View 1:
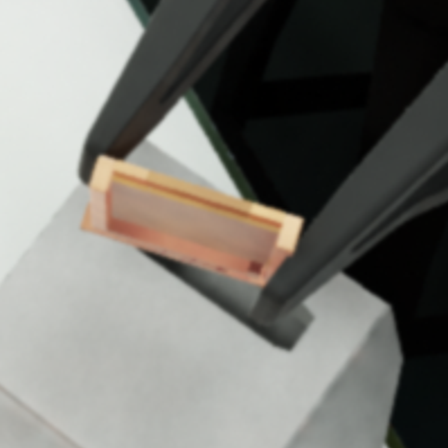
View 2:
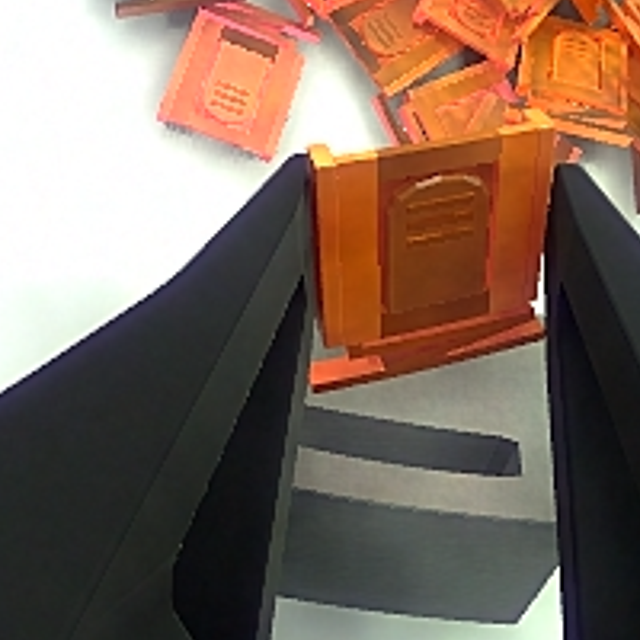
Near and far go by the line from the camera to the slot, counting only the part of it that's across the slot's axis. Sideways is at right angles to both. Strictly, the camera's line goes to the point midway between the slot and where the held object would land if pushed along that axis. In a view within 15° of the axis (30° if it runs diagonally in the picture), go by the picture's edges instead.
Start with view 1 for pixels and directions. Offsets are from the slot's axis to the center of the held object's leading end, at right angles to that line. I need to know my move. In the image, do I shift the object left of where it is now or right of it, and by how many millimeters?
Right of it, 2 mm

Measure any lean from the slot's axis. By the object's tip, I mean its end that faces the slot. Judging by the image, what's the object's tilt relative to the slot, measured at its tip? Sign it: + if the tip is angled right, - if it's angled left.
-6°

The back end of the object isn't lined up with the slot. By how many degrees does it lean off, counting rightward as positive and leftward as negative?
+6°

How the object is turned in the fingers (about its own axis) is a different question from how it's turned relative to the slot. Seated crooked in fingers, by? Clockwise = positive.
-21°

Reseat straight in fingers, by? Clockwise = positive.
+21°

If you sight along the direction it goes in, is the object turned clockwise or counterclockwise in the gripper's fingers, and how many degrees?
Counterclockwise, 21 degrees

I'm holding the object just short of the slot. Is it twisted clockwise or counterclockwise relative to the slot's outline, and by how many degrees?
Counterclockwise, 20 degrees.

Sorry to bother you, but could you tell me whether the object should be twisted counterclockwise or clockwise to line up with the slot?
Clockwise

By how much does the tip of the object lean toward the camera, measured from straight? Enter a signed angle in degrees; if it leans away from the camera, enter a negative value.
-11°

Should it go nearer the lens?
No

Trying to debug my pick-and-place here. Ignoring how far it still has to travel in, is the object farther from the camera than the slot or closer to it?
Closer

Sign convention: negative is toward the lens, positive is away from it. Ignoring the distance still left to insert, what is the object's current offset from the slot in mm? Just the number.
-1
